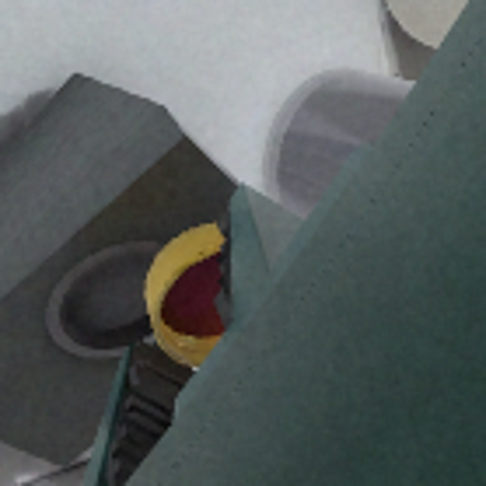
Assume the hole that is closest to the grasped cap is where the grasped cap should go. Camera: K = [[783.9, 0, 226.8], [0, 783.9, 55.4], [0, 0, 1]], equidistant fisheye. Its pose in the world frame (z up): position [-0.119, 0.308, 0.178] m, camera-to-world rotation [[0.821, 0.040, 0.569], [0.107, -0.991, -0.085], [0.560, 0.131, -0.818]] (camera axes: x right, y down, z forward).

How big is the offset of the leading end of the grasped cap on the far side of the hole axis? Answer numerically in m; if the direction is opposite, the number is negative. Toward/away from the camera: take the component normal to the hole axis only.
-0.0144

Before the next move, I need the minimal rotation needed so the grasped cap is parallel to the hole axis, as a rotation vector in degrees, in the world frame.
[8, 8, 3]

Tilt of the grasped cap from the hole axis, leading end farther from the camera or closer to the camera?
farther

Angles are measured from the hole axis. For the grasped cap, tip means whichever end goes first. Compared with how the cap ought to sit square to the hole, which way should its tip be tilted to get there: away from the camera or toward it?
Toward it

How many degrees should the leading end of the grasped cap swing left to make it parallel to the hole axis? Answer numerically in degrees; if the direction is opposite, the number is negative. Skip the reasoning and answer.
2

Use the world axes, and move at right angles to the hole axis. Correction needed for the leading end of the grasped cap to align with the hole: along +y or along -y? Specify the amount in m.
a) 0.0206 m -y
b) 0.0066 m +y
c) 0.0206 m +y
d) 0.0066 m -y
a

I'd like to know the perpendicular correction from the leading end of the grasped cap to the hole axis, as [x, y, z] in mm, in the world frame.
[-5.7, -20.6, -7.3]

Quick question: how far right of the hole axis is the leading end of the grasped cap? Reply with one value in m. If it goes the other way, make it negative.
0.0173
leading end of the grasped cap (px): (209, 278)
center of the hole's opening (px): (122, 303)
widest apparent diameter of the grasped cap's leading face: 134 px
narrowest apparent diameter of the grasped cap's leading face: 106 px
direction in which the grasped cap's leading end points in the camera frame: [-0.33, -0.28, 0.90]
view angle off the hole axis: 48°
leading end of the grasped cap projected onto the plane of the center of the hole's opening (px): (171, 220)
